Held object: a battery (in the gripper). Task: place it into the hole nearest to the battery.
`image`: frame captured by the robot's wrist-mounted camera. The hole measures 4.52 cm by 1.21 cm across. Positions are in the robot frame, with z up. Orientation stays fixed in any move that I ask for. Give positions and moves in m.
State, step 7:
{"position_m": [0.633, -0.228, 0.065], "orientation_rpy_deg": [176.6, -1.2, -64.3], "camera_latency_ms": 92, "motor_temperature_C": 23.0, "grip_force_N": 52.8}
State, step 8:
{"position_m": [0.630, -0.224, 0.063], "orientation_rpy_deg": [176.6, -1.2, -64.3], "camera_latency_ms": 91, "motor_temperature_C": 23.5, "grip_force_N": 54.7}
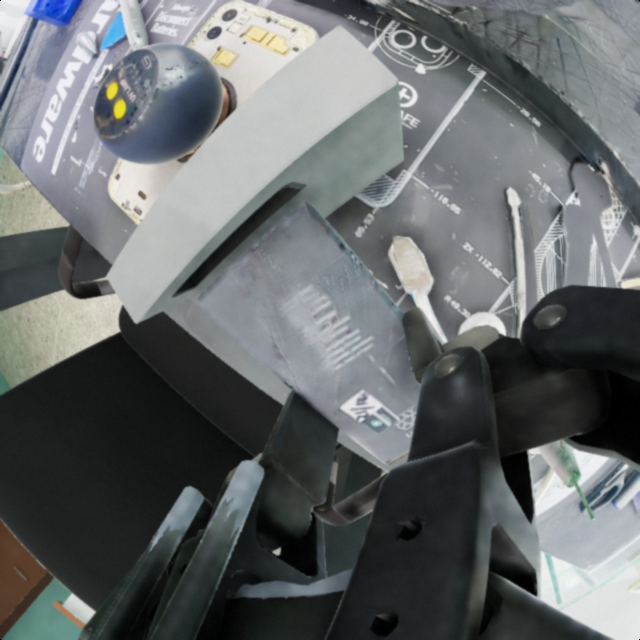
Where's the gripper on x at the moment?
0.630 m
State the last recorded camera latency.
91 ms
